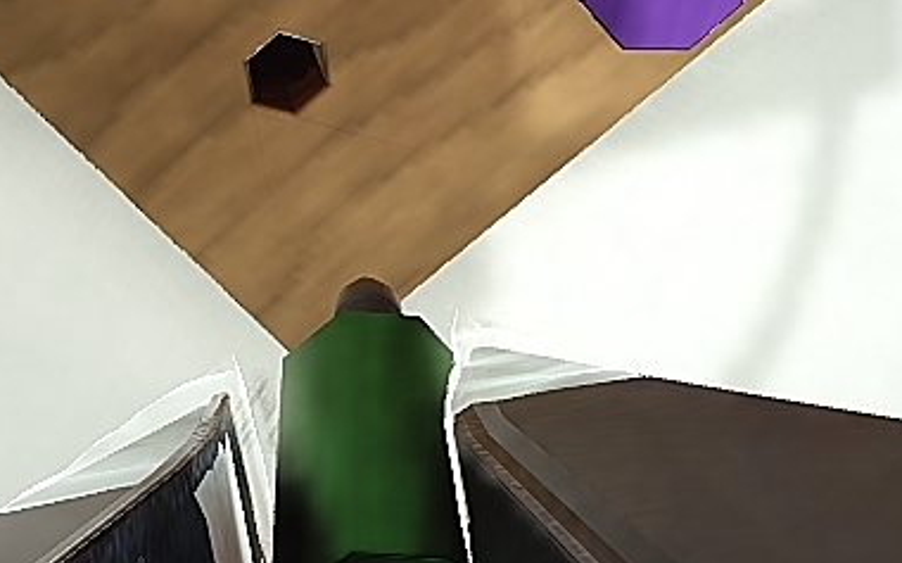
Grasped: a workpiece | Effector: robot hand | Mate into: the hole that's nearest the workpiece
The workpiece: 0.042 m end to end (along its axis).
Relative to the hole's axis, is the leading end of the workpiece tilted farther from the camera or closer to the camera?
farther
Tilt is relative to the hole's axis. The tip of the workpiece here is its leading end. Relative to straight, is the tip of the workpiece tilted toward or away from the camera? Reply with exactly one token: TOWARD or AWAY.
AWAY
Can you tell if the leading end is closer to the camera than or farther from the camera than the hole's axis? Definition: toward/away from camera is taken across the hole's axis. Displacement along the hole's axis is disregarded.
farther
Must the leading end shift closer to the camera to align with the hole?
yes
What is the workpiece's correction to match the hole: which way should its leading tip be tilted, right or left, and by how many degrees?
Left, 6.2 degrees
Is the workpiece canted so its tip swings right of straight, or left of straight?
Right
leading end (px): (365, 287)
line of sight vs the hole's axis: 24.3°
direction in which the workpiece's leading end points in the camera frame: [-0.02, -0.23, 0.97]
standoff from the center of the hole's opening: 21.6 mm
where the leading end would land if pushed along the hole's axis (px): (318, 150)
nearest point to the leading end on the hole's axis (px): (331, 201)
